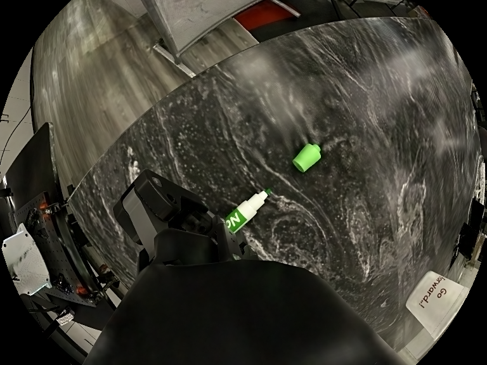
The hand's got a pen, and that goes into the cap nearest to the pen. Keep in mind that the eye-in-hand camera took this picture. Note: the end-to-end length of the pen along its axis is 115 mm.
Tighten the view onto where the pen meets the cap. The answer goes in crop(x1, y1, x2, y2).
crop(240, 130, 340, 230)
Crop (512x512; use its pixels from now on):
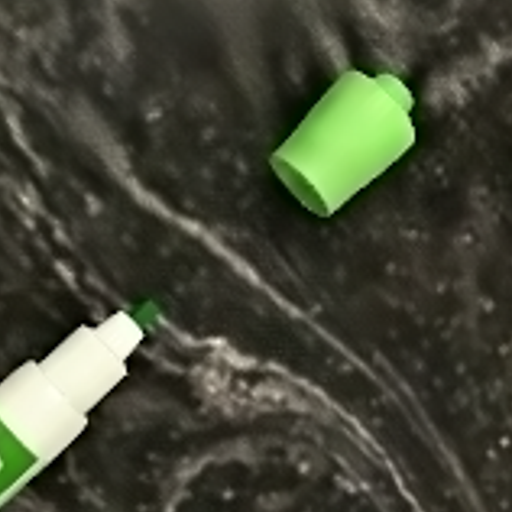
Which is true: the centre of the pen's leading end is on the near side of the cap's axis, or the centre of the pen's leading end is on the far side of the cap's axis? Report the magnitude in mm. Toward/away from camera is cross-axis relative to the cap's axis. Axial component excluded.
Can't tell exactly from this view: probably between 3.0 mm to the near side and 8.0 mm to the far side. I'd look again from closer, or from another side.
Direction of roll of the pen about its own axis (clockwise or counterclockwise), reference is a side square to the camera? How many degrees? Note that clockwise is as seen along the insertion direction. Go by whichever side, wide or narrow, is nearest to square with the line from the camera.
Can't tell exactly from this view: probably between 27° clockwise and 12° counterclockwise. A closer look or another angle would help.
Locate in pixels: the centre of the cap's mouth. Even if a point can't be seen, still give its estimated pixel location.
(299, 187)
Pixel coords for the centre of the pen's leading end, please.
(153, 305)
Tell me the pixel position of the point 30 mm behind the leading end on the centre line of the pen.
(33, 417)
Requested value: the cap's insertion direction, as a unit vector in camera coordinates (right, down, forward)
[0.73, -0.68, -0.04]
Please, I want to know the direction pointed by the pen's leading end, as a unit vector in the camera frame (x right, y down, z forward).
[0.73, -0.68, 0.04]
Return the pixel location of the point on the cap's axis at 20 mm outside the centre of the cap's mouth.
(223, 260)
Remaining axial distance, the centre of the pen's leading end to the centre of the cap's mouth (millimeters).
34.8 mm
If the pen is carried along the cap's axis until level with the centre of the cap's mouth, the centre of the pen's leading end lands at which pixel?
(287, 177)
